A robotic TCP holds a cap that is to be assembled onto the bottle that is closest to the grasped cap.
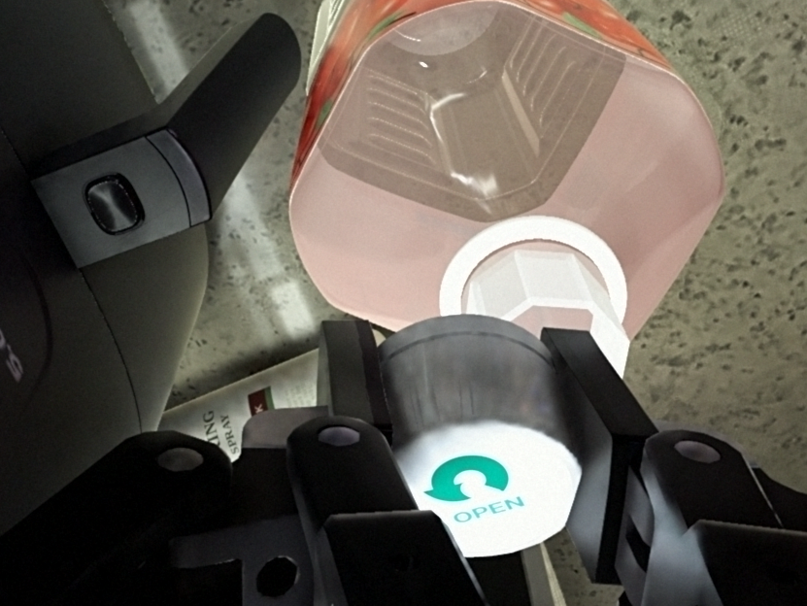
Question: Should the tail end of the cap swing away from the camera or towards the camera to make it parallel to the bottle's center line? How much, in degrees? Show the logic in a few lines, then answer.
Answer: Leading end at (457, 388)
20 mm back along its center line: (473, 490)
If it were straight, that would be at (470, 468)
The difference has a component of 24.8 px away from the camera
At about 5.83 px/mm, that's 24.8 / 5.83 = 4.3 mm
Its tail end leans asin(4.3 / 20) = 12° that way, so its leading end points towards the camera
So: 12° towards
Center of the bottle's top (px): (550, 363)
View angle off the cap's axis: 46°
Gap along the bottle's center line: 6.6 mm
